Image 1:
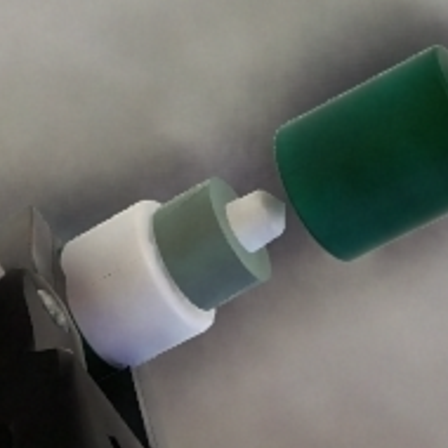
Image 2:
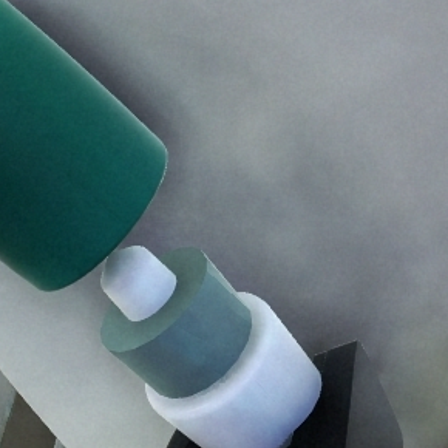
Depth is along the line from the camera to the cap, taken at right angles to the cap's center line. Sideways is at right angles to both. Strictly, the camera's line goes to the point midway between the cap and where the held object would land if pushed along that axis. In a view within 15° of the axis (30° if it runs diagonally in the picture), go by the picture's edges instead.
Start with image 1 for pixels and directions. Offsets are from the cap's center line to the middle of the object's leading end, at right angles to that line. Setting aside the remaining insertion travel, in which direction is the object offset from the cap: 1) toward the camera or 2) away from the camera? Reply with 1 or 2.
1
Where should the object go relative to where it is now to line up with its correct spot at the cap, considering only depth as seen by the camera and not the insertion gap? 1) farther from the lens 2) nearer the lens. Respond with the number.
1
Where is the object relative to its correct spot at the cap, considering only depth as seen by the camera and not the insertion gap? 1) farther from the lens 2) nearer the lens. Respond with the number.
2
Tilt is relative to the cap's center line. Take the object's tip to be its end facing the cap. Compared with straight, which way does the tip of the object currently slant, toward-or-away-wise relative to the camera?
Away from the camera
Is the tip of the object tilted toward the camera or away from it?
away
